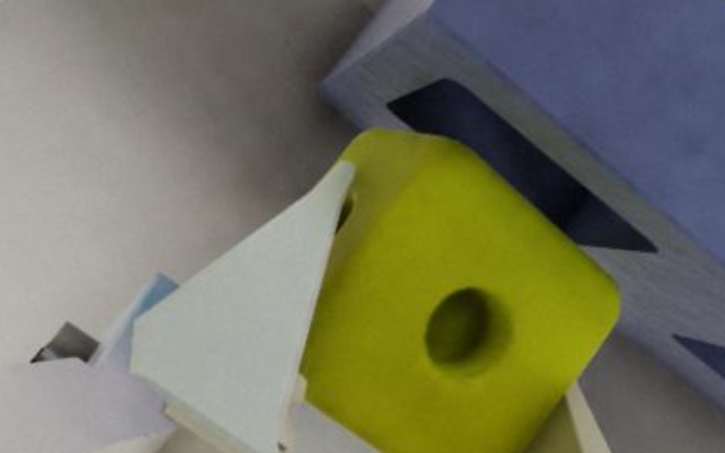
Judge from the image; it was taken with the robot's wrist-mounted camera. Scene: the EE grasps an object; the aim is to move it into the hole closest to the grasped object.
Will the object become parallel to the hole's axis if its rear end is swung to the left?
No

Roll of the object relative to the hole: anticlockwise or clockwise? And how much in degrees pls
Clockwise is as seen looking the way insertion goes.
Clockwise, 9°

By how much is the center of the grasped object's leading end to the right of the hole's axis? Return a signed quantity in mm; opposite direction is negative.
1

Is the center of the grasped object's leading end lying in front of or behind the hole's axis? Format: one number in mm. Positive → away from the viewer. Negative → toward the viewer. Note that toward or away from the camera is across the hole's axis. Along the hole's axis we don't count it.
0

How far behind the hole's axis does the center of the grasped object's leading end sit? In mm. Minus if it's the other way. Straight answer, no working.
0

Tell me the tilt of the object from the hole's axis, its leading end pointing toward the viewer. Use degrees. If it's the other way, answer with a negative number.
1

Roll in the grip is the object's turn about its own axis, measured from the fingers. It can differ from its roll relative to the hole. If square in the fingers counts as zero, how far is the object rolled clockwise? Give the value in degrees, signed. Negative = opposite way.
8

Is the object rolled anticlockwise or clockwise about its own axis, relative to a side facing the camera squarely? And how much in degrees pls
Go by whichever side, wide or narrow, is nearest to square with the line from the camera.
Clockwise, 24°

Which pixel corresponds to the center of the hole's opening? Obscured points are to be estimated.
(510, 172)

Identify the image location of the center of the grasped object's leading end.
(494, 202)

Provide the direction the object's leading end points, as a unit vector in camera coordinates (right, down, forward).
[0.59, -0.78, 0.19]

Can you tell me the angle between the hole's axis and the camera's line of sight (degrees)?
76°

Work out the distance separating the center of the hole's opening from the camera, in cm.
12.9 cm

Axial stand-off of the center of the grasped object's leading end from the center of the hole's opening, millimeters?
5 mm

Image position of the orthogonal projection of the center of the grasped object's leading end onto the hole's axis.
(491, 199)

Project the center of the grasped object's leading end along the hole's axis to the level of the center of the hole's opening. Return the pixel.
(513, 175)

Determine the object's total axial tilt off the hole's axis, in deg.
2°
